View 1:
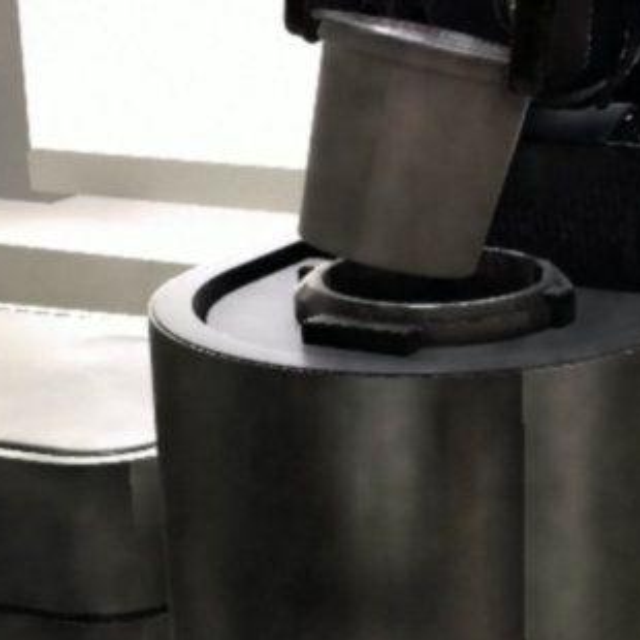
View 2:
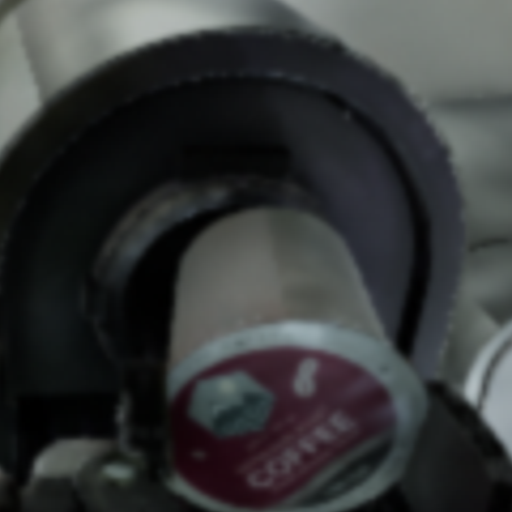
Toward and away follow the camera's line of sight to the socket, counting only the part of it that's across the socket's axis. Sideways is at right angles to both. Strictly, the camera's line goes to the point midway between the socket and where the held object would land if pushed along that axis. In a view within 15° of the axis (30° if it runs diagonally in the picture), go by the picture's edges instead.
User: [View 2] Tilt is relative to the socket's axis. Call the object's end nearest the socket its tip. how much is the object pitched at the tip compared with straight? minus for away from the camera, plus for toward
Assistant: +2.3°
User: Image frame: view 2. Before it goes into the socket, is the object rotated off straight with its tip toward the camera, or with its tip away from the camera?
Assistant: It's rotated with its tip toward the camera.
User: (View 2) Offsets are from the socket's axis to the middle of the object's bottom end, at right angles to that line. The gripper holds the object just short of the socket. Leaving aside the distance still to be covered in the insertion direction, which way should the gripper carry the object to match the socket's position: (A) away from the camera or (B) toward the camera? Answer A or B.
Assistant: A
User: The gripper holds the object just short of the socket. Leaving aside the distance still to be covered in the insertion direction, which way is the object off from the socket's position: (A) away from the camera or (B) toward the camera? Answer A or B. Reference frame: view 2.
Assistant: B
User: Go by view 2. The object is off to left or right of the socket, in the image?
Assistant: Right
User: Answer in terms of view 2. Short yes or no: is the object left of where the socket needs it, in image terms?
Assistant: No
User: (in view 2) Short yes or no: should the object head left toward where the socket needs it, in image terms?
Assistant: Yes
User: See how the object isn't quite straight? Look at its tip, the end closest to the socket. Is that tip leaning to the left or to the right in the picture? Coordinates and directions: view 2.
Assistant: Right
